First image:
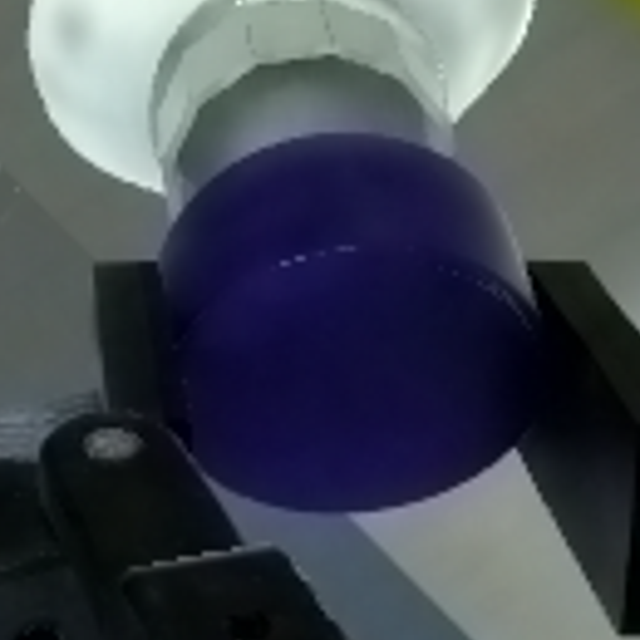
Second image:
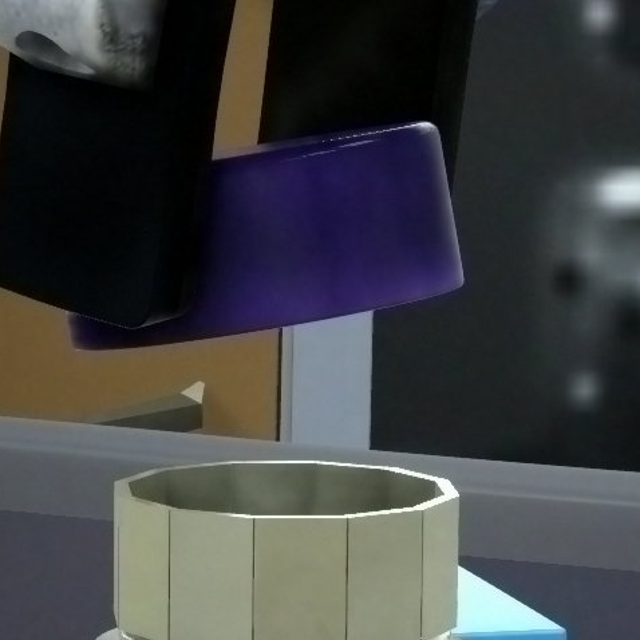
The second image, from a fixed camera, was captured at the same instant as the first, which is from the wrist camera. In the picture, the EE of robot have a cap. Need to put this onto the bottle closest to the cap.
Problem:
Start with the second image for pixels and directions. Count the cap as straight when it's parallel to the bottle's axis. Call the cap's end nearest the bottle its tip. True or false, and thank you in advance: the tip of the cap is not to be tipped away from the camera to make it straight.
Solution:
False
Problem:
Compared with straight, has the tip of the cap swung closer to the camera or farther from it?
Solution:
closer
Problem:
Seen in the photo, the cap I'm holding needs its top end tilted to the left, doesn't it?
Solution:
No
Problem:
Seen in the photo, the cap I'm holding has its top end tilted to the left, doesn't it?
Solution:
Yes
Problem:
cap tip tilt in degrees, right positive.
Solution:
11
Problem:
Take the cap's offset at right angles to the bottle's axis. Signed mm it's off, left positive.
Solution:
1.8 mm
